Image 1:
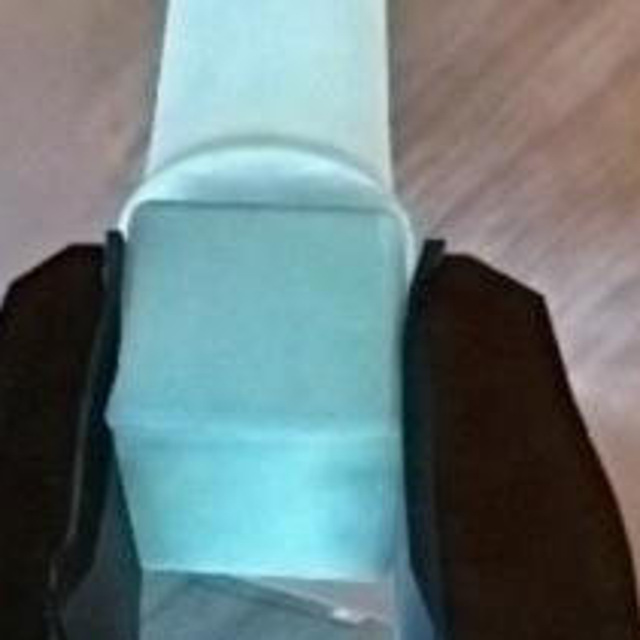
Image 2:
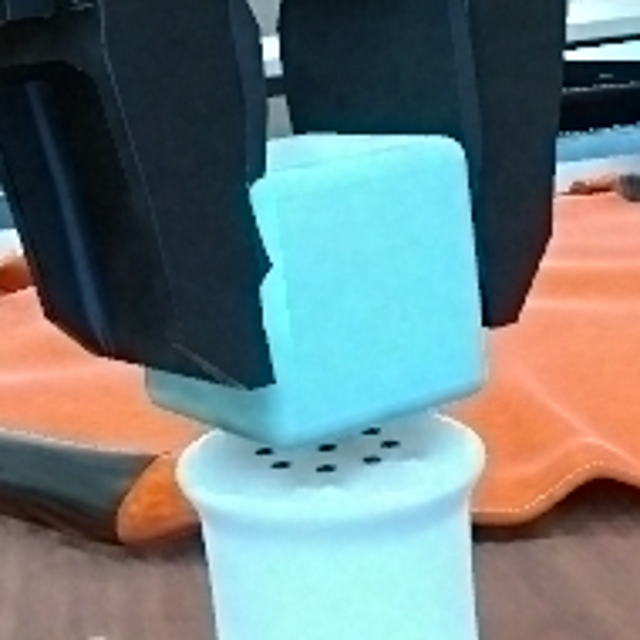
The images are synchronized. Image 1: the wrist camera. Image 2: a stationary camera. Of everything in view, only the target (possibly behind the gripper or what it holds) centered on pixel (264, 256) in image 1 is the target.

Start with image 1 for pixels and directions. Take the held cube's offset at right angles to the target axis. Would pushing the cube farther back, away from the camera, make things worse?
No

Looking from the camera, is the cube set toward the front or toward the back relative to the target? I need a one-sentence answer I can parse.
It is set toward the front.

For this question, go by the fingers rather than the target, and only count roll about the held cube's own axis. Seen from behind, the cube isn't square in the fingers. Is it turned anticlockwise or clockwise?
clockwise

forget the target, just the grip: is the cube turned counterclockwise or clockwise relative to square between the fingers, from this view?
clockwise
